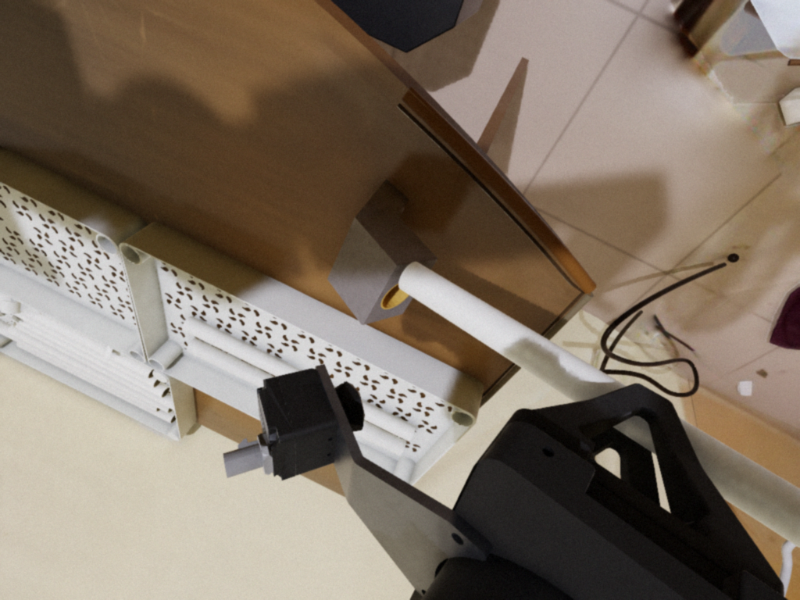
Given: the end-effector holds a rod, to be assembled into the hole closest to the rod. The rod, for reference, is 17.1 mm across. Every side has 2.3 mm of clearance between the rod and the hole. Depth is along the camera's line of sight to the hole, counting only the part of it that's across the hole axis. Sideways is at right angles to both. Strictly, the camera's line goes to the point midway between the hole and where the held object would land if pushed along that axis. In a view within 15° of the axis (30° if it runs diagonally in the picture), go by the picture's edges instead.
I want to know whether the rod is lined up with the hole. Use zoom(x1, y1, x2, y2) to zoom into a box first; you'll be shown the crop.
zoom(350, 190, 550, 390)
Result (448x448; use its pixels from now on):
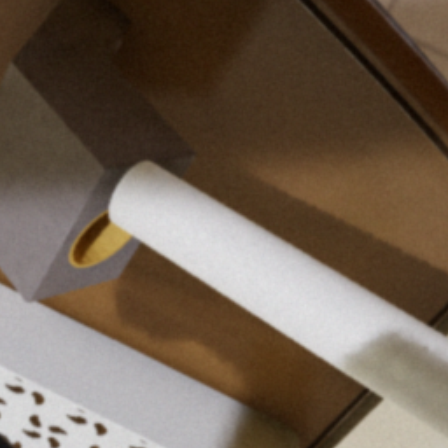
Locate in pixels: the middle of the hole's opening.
(107, 235)
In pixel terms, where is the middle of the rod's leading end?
(132, 192)
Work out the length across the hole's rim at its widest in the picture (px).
84
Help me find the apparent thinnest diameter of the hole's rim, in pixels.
35
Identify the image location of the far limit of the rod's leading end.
(143, 205)
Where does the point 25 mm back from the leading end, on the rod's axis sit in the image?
(216, 244)
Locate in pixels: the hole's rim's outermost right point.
(139, 207)
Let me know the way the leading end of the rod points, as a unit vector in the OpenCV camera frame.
[-0.74, -0.49, 0.45]
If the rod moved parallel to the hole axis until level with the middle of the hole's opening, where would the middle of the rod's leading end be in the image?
(123, 182)
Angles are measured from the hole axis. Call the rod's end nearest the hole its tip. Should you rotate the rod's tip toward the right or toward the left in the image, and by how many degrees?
Toward the right, 15°
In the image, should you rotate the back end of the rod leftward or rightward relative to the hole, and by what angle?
Leftward, 15°
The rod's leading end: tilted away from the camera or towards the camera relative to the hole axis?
Away
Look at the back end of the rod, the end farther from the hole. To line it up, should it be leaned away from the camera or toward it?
Away
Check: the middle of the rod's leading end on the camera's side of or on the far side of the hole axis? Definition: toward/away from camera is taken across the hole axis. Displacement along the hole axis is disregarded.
Camera's side
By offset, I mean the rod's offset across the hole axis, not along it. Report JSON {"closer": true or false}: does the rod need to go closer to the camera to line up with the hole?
{"closer": false}
